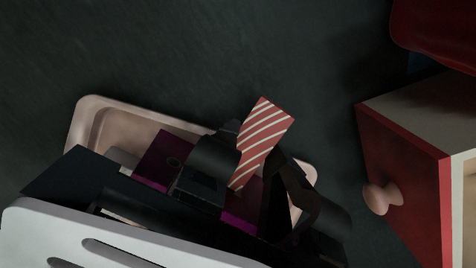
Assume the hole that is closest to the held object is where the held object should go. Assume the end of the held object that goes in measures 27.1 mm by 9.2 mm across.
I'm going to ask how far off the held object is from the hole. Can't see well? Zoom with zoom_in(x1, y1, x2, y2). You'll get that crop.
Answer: zoom_in(170, 60, 330, 220)
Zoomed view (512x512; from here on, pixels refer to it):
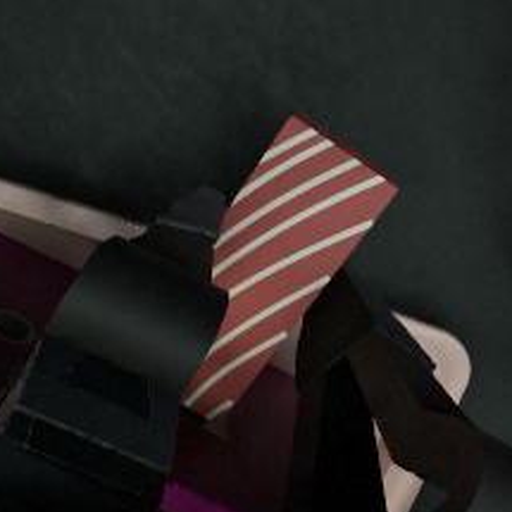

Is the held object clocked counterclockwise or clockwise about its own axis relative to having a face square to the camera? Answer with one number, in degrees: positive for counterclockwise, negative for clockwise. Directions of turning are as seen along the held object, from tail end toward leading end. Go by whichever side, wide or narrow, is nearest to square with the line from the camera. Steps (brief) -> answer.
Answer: Across its leading end, its midline runs from (127, 358) to (220, 416)
Square to the camera, that would run from (129, 354) to (218, 420)
So it's rolled about 8° counterclockwise
=> 8

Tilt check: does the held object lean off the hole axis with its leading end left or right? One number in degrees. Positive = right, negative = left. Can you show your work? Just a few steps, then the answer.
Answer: Leading end at (173, 387)
50 mm back along its center line: (287, 229)
If it were straight, that would be at (283, 226)
The difference has a component of 4.6 px right
At about 4.5 px/mm, that's 4.6 / 4.5 = 1.0 mm
Its tail end leans asin(1.0 / 50) = 1° that way, so its leading end points left
=> -1

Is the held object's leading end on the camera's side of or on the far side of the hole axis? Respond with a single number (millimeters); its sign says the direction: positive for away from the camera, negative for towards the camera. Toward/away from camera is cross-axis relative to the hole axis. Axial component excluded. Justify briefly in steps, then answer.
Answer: Leading end at (173, 387), hole at (168, 398)
Gap along the axis ≈ 3.0 mm
Pushed straight in, it lands at (168, 396)
Its miss has a component of 1.8 px away from the camera
Scale that way ≈ 2.21 px/mm
Offset = 1.8 / 2.21 = 0.8 mm
=> 0.8

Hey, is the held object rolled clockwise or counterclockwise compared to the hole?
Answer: clockwise

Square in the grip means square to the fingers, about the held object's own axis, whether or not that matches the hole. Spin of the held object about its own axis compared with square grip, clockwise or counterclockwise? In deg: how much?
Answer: clockwise, 10°
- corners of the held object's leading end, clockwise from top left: (132, 349), (222, 406), (217, 427), (122, 367)
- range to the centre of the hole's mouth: 19.5 cm
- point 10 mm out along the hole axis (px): (188, 368)
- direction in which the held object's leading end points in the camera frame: [-0.52, 0.77, 0.36]
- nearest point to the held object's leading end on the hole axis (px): (174, 389)
